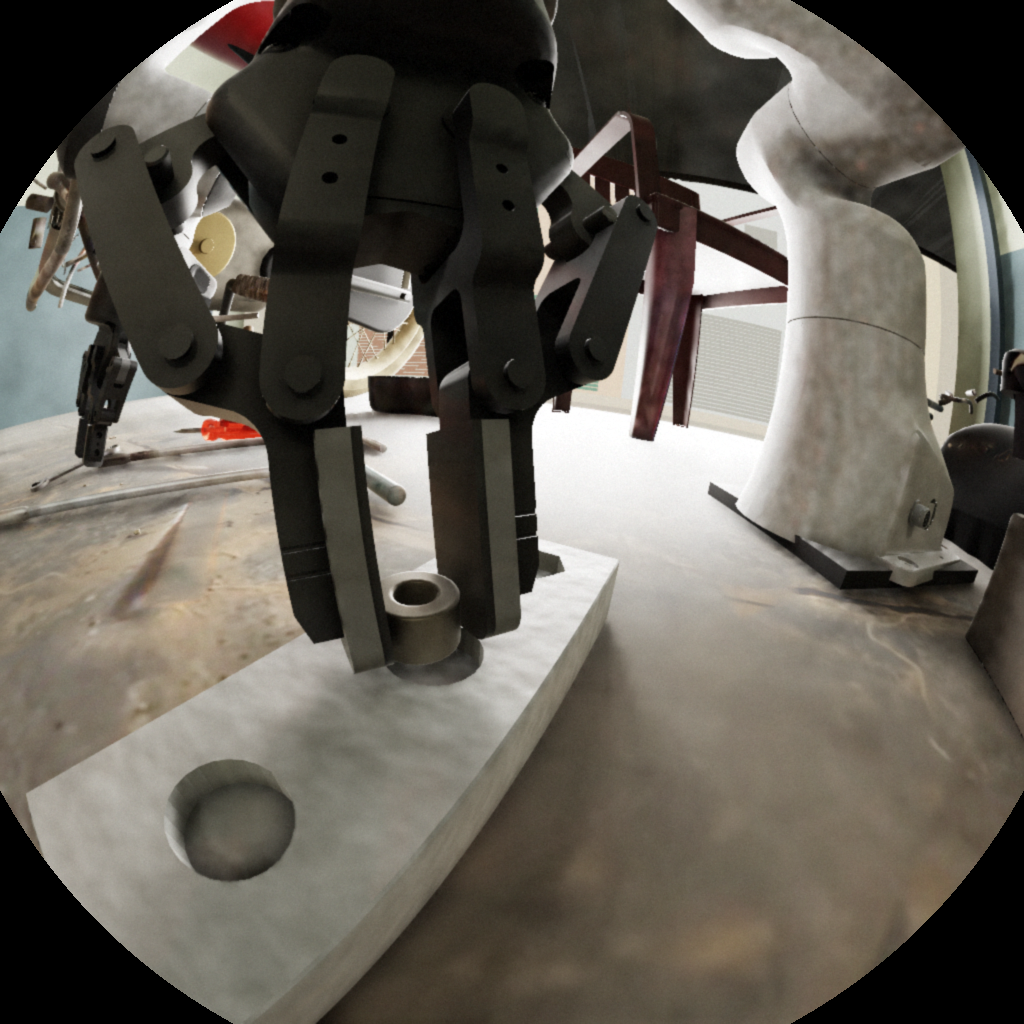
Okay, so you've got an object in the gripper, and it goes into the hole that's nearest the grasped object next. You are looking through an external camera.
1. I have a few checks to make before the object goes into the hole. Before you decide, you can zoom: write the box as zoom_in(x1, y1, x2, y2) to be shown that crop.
zoom_in(260, 570, 500, 810)
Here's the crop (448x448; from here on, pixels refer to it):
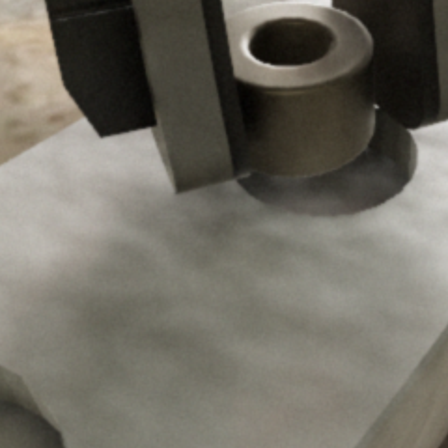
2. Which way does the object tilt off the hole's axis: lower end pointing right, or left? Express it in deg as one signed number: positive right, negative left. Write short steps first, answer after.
Lower end at (294, 126)
10 mm back along its center line: (288, 47)
If it were straight, that would be at (291, 45)
The difference has a component of 2.9 px left
At about 10.1 px/mm, that's 2.9 / 10.1 = 0.3 mm
Its top leans asin(0.3 / 10) = 2° that way, so its lower end points right
So: +2
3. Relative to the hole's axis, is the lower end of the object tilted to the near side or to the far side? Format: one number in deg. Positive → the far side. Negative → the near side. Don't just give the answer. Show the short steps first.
If it were straight, the object would be seen about 53° from end-on
It's seen about 51° from end-on
Its top leans 53 - 51 = 2° to the near side, so its lower end points to the far side
So: +2
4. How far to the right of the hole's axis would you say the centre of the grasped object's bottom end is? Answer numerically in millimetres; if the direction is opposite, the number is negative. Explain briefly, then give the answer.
Lower end at (294, 126), hole at (322, 150)
Gap along the axis ≈ 2.9 mm
Pushed straight in, it lands at (295, 147)
Its miss has a component of 27.0 px left
Scale that way ≈ 9.32 px/mm
Offset = 27.0 / 9.32 = 2.9 mm
So: -2.9
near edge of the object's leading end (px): (294, 180)
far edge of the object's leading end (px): (294, 80)
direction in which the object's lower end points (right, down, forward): [-0.07, 0.93, 0.35]
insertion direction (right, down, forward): [-0.09, 0.94, 0.32]
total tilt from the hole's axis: 2 degrees
